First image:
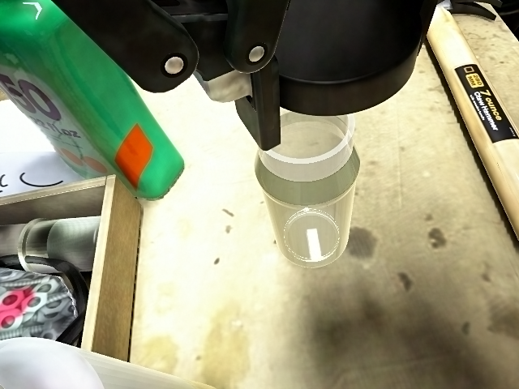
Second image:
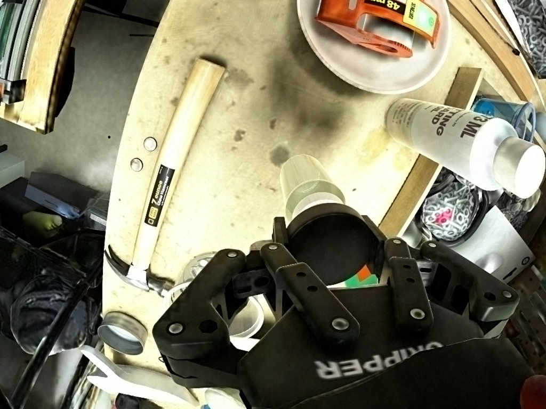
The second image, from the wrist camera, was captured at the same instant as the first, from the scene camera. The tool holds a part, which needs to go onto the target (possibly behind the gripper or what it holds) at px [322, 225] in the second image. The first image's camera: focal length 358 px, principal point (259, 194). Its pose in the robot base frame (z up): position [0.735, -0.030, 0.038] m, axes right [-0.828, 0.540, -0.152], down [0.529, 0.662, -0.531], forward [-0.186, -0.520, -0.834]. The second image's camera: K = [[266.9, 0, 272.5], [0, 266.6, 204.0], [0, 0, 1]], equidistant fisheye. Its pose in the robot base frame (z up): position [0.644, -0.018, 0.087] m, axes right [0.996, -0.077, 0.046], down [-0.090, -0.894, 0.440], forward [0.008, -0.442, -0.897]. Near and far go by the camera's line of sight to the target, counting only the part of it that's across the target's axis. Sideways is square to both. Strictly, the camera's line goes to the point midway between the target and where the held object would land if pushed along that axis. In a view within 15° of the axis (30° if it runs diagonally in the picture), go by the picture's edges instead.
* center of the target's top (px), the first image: (303, 123)
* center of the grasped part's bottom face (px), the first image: (330, 59)
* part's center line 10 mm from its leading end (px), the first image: (330, 29)
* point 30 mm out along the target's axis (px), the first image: (298, 60)
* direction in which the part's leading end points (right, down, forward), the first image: [0.16, 0.54, 0.83]
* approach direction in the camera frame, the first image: [0.15, 0.53, 0.83]
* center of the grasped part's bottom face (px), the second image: (325, 241)
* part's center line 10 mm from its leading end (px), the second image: (329, 252)
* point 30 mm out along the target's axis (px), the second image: (333, 251)
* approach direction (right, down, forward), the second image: [-0.05, -0.44, 0.90]
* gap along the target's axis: 33 mm
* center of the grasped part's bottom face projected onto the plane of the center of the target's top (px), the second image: (315, 214)
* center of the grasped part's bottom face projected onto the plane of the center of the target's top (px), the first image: (329, 130)
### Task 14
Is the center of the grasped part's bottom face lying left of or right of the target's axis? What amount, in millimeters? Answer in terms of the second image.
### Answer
left, 2 mm
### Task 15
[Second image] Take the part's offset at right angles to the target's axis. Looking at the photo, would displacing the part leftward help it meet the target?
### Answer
No
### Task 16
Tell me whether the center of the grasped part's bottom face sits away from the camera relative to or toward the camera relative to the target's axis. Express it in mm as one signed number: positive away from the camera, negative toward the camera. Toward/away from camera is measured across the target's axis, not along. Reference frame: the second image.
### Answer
-11
